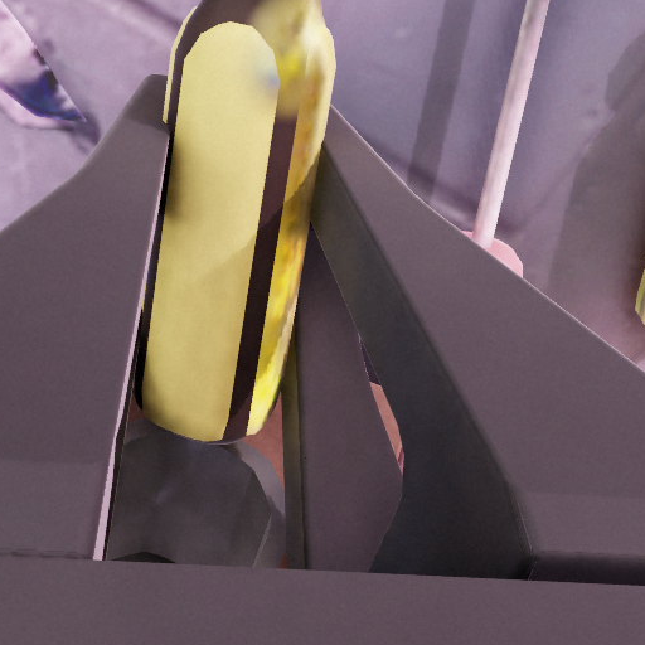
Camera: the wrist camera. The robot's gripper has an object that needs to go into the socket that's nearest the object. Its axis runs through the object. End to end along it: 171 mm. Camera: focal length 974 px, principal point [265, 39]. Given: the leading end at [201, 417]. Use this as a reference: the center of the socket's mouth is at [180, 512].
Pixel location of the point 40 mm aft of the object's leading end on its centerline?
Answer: [248, 102]
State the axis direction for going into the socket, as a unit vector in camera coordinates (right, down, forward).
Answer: [-0.21, 0.84, 0.51]
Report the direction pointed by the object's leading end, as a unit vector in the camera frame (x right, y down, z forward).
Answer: [-0.14, 0.96, 0.24]
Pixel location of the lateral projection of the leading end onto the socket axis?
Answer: [196, 455]
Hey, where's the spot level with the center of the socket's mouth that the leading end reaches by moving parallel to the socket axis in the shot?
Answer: [186, 473]
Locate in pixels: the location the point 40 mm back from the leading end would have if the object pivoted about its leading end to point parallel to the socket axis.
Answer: [272, 158]
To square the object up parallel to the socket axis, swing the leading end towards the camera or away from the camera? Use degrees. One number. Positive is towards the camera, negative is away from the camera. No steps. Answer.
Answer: -16
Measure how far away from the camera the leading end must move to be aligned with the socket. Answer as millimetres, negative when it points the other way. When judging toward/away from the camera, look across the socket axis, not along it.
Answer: -5.2
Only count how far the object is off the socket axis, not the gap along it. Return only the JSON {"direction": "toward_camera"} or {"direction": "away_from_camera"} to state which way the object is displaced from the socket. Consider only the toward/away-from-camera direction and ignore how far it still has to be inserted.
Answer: {"direction": "away_from_camera"}
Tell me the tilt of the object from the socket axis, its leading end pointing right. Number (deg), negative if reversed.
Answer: 6
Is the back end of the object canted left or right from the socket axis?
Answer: left
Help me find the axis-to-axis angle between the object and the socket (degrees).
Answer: 17°
